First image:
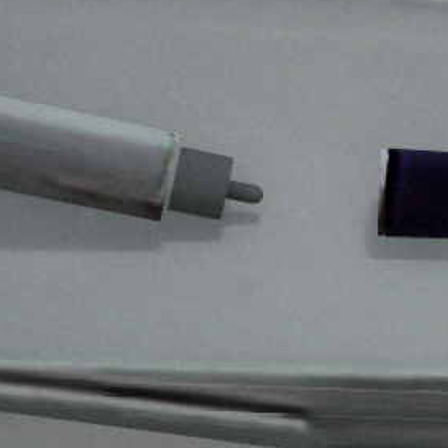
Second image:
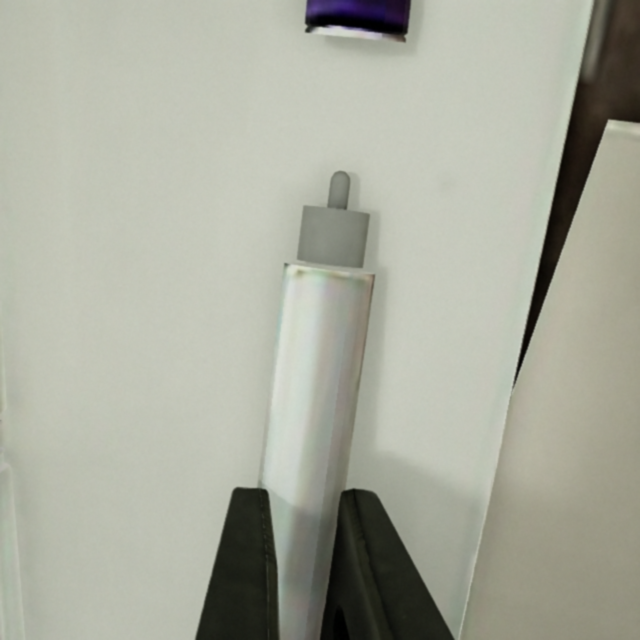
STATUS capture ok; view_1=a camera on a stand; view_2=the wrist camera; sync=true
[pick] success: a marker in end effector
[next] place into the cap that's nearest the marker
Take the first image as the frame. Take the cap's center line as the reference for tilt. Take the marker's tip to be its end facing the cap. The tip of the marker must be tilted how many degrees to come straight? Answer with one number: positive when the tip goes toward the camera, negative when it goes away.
+11.4°
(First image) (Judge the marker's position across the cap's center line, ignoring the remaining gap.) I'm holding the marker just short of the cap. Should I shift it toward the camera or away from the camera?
I should shift it toward the camera.
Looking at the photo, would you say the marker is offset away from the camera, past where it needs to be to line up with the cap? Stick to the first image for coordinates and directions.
Yes
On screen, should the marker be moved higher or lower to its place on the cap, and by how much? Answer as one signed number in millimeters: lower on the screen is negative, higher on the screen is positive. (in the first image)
+1 mm
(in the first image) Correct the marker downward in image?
No
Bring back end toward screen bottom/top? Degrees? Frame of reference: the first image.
Toward screen bottom, 9.2°
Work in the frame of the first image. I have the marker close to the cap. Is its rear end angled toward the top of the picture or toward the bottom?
Top
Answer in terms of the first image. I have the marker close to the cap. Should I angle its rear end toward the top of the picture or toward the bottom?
Bottom
